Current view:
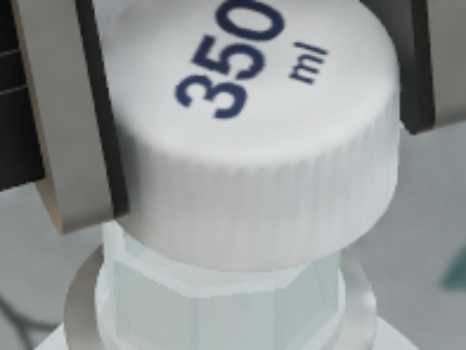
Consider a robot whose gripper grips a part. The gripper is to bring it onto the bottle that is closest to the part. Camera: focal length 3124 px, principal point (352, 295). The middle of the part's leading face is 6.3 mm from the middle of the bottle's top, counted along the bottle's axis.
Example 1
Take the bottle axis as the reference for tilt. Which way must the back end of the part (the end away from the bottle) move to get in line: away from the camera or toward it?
Toward it

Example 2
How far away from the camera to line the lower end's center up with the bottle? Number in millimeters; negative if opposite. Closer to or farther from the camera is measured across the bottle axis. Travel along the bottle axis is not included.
0

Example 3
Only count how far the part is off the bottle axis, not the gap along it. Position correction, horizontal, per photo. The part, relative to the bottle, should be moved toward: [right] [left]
Left

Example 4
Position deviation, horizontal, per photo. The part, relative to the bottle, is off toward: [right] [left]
Right
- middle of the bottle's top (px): (219, 213)
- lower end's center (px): (247, 170)
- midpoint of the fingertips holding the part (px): (237, 75)
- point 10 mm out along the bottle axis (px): (219, 139)
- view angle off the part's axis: 48 deg
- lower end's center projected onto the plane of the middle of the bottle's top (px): (247, 216)
